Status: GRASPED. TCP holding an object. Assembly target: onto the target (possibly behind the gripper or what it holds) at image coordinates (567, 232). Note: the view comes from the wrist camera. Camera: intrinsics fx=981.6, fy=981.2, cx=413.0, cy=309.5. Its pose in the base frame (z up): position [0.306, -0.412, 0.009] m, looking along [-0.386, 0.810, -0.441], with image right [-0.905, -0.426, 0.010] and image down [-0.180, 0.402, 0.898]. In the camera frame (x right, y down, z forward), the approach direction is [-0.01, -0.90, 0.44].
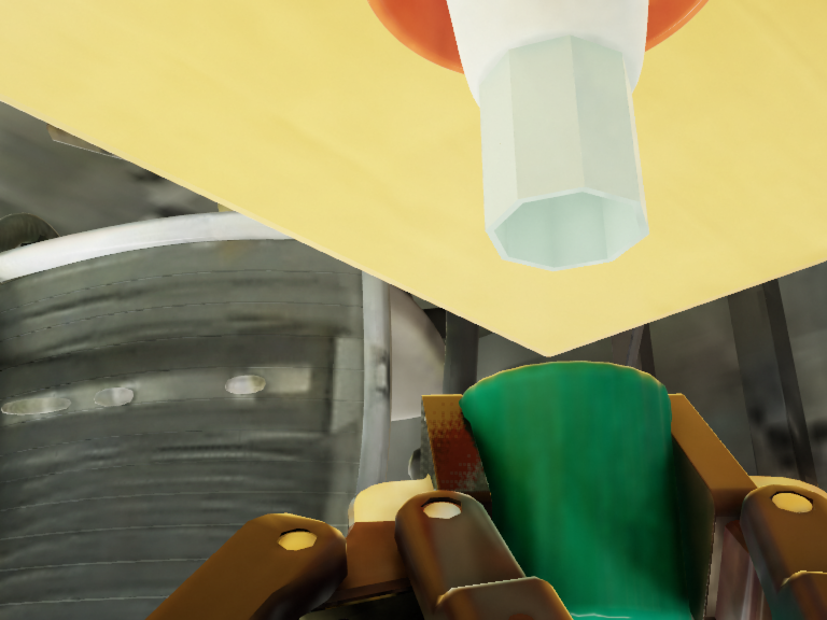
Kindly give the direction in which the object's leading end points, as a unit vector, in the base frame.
[0.00, -0.02, -1.00]
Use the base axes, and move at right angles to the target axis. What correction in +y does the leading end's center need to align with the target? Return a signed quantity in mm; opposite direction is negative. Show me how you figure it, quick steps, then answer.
Move right ≈ 3.4 mm, along [-0.82, -0.58, 0.00]
Move away from the camera ≈ -2.3 mm, along [-0.58, 0.82, 0.00]
y: 3.4 × -0.58 + -2.3 × 0.82 = -3.9 mm
Final answer: -3.9
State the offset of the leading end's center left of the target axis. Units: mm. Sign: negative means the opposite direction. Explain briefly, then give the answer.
Leading end at x=561, y=396, target at x=567, y=232
Gap along the axis ≈ 29.9 mm
Pushed straight on, it lands at x=548, y=241
Its miss has a component of 19.2 px left
Scale that way ≈ 5.67 px/mm
Offset = 19.2 / 5.67 = 3.4 mm
Final answer: +3.4
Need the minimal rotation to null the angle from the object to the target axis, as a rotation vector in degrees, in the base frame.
[1, 0, 0]
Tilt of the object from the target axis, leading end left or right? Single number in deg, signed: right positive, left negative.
+1
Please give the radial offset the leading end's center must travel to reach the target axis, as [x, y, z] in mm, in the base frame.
[-1.4, -3.8, 0.0]
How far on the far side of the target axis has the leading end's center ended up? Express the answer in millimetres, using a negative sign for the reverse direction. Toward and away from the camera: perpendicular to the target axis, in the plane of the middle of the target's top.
+2.3
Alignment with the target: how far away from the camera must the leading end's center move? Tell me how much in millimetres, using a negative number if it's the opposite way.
-2.3
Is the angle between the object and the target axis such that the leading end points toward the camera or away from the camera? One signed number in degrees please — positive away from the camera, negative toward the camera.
-1
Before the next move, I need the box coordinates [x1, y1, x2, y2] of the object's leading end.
[458, 356, 668, 429]
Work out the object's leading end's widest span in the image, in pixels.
210 px
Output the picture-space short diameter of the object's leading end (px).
72 px
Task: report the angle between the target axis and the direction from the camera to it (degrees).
60°
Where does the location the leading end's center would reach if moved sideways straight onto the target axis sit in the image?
x=581, y=390
